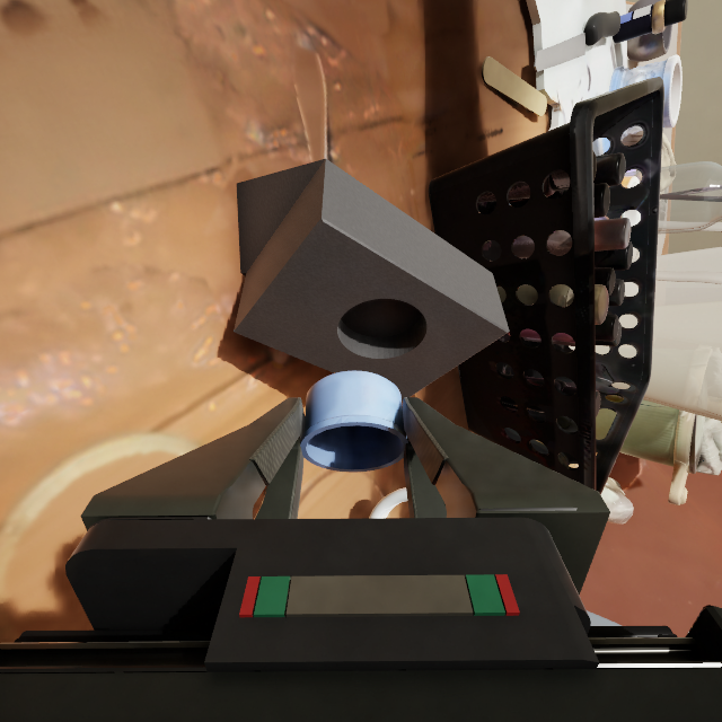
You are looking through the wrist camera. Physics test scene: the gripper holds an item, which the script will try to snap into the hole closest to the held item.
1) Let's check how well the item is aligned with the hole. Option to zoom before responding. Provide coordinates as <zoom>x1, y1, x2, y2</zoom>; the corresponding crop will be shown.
<zoom>210, 220, 460, 470</zoom>
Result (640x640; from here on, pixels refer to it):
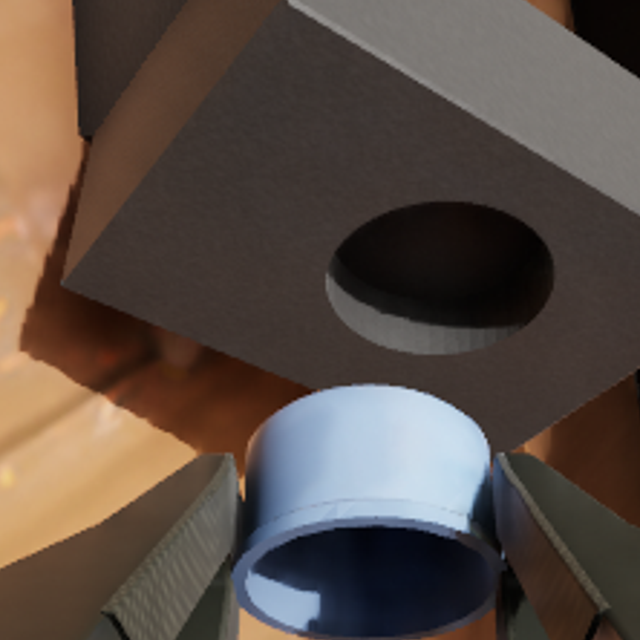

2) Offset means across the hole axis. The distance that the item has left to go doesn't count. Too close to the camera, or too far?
Too close.

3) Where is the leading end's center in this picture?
(367, 448)

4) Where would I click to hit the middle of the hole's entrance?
(440, 284)

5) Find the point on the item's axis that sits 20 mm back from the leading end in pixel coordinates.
(369, 586)

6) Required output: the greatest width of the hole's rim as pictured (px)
229 px

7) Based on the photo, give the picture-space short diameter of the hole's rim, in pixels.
152 px

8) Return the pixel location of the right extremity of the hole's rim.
(556, 280)

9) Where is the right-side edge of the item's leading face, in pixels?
(486, 444)

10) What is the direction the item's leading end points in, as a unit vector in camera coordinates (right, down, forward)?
[-0.02, -0.79, 0.61]

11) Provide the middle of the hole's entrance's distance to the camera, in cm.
17.2 cm

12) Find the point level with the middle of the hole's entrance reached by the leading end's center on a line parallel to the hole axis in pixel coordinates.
(367, 266)
